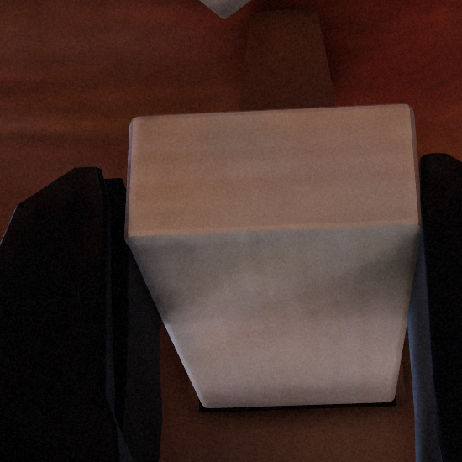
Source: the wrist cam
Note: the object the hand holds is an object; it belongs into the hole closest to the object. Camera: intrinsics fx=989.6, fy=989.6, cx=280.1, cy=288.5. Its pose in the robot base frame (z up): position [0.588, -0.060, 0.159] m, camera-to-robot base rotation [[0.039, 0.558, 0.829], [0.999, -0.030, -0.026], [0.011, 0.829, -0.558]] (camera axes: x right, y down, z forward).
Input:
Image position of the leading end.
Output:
(297, 361)
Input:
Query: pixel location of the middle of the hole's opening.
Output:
(295, 356)
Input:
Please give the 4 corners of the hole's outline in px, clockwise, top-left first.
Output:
(191, 310), (396, 303), (406, 405), (187, 413)
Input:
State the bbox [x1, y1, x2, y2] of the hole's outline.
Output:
[187, 303, 406, 413]
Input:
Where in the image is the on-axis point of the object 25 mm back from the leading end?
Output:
(289, 302)
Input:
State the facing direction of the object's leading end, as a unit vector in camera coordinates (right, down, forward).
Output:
[0.06, 0.39, 0.92]
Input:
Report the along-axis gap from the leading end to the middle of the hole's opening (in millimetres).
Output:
2
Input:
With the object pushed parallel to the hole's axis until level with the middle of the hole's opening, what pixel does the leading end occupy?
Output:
(297, 369)
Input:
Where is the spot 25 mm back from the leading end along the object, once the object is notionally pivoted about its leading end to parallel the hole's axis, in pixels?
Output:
(293, 270)
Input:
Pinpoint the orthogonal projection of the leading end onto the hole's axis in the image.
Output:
(294, 348)
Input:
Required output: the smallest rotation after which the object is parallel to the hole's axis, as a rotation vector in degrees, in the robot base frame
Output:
[0, -11, -1]
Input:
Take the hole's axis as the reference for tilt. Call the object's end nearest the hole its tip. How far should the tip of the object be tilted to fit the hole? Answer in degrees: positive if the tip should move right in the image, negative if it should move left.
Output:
-2°
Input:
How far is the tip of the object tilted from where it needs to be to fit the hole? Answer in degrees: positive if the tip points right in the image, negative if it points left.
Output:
+2°
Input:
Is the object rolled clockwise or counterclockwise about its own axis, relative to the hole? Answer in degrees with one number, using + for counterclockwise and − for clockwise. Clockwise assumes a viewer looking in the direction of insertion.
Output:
-1
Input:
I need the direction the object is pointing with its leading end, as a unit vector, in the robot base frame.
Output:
[0.98, 0.02, -0.19]
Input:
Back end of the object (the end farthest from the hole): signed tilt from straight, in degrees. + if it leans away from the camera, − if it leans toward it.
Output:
-11°
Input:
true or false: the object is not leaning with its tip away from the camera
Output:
false
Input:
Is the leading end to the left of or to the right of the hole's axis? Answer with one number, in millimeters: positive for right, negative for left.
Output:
0
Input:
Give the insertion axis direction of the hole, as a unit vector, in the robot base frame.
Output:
[1.00, 0.00, 0.00]
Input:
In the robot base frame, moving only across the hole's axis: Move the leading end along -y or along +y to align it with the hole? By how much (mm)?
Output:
0 mm
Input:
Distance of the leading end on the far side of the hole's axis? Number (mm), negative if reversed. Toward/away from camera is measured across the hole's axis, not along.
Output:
-2
